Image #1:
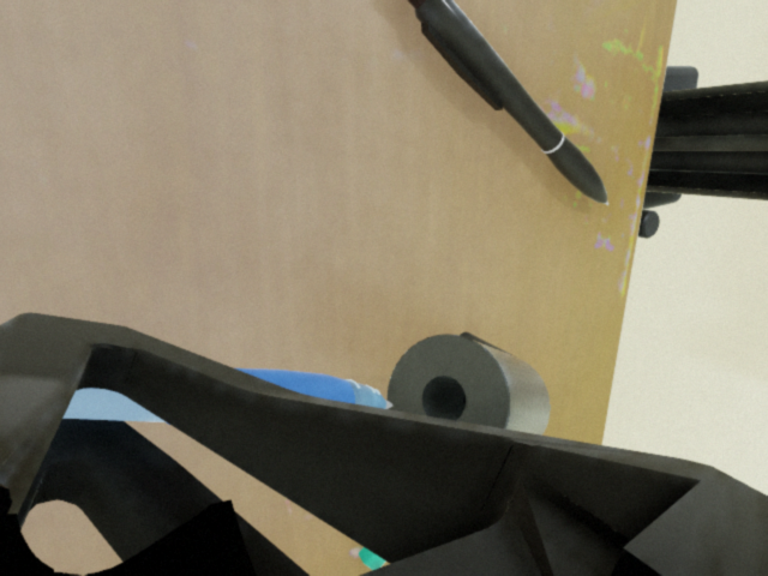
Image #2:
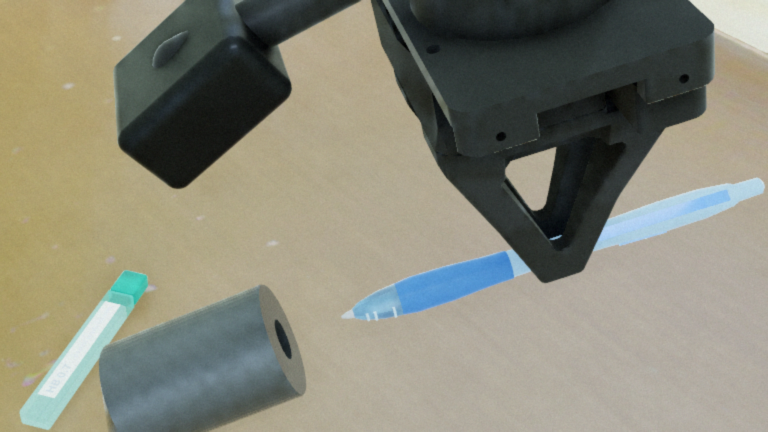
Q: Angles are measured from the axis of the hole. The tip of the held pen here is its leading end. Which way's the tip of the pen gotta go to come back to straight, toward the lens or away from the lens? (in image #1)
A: Away
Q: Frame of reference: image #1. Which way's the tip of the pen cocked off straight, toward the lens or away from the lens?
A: Toward
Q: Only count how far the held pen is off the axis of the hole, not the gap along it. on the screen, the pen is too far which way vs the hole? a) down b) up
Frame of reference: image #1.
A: a
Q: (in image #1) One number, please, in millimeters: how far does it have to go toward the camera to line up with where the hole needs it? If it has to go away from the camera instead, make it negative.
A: +6 mm
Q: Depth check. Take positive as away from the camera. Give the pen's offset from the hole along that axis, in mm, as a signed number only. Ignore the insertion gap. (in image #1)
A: +6
